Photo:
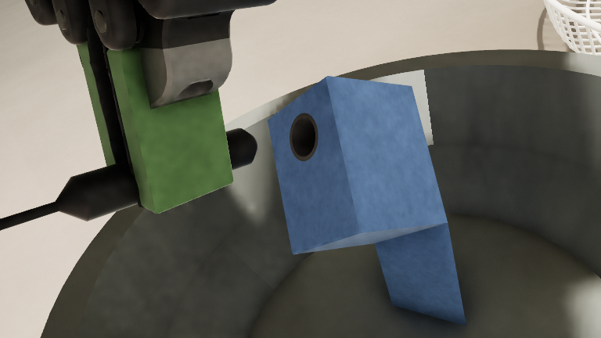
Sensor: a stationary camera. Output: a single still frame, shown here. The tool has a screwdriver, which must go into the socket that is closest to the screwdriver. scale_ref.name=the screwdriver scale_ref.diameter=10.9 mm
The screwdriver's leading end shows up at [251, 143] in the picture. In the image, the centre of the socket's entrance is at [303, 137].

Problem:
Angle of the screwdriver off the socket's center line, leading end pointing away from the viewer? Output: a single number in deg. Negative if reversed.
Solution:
+4.9
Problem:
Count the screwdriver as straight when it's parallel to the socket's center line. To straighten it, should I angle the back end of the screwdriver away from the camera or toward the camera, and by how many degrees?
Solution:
Away from the camera, 4.9 degrees
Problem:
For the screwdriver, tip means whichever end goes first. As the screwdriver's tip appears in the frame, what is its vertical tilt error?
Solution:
Tip tilted up
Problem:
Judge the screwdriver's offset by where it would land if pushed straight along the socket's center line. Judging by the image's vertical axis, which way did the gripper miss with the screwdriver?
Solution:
Down
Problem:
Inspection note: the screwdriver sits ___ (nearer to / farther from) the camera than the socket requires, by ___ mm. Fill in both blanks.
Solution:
Farther from, 3 mm
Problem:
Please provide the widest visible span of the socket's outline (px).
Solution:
40
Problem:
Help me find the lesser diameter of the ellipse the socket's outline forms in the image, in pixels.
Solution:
23
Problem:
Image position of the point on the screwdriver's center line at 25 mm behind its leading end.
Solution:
[175, 168]
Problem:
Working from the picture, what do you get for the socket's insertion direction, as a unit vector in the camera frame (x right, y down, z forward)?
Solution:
[0.81, -0.01, 0.59]
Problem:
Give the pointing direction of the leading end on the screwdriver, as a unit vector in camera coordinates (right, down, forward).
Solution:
[0.73, -0.29, 0.62]
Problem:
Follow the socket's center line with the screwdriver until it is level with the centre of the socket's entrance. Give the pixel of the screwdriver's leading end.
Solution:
[296, 144]
